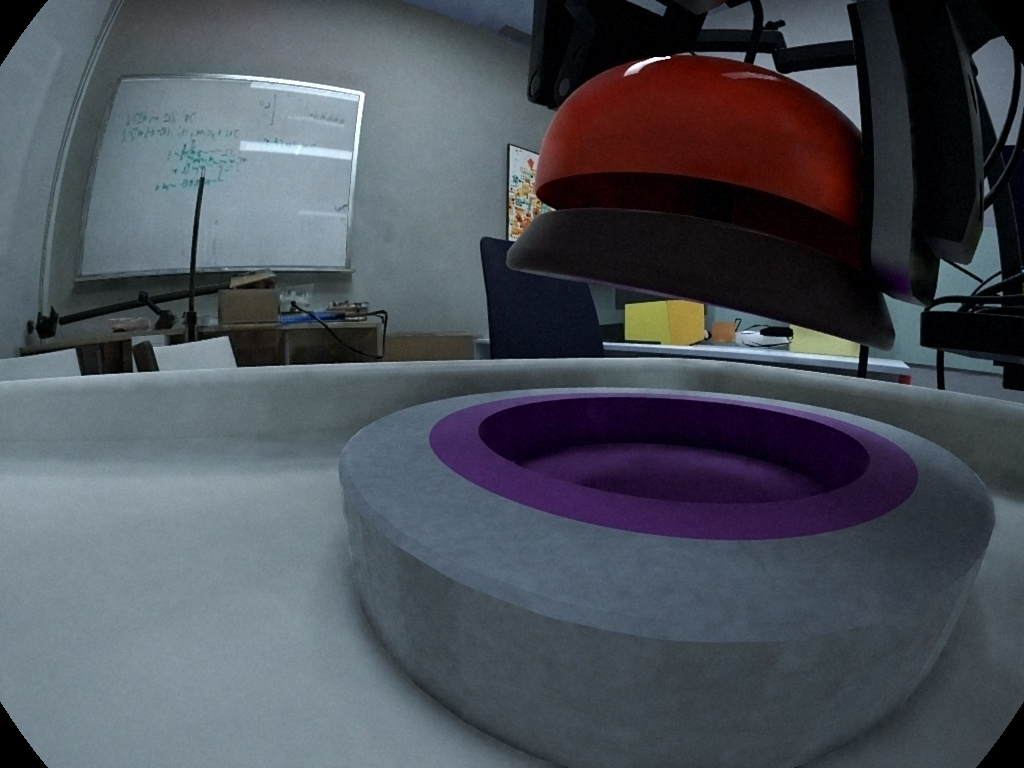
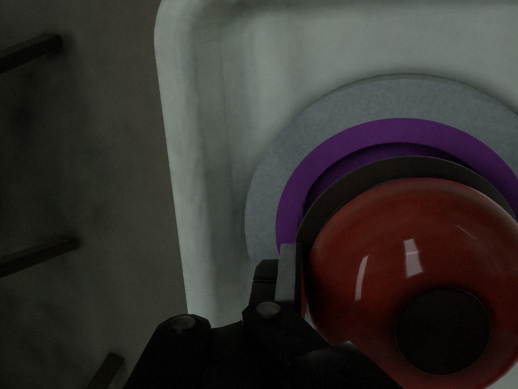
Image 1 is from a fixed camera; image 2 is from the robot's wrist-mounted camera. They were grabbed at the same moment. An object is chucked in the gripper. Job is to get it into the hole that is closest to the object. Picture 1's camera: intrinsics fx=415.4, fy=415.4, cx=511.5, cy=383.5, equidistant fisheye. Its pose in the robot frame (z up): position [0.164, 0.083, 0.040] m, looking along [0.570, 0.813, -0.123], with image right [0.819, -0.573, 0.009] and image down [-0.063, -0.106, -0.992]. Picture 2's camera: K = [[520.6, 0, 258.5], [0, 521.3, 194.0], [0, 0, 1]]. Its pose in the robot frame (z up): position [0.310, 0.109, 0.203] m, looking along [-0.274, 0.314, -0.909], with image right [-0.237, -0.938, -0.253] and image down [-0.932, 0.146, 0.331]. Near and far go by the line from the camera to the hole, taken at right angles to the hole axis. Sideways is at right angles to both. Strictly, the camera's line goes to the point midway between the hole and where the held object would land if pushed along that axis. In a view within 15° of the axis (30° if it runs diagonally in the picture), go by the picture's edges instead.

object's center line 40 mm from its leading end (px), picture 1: (720, 104)
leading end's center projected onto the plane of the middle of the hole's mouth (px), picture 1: (691, 428)

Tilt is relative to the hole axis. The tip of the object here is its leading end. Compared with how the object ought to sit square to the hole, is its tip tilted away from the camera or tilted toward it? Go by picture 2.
Away from the camera

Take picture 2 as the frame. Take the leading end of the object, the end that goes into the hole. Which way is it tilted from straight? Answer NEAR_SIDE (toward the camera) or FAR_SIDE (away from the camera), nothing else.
FAR_SIDE
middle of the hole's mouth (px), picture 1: (673, 427)
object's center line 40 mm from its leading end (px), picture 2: (435, 328)
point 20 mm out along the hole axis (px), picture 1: (678, 319)

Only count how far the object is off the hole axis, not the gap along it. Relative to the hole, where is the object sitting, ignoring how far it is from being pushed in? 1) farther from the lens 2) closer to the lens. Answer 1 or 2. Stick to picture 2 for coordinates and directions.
2

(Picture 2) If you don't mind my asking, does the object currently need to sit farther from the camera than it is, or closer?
farther
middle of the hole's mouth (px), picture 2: (396, 240)
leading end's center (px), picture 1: (697, 305)

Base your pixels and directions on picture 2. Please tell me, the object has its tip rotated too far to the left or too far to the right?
Too far to the left.
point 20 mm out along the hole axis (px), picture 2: (395, 265)
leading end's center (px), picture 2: (403, 263)
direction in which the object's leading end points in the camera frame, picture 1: [-0.14, 0.95, 0.27]
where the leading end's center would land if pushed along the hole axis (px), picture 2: (403, 234)
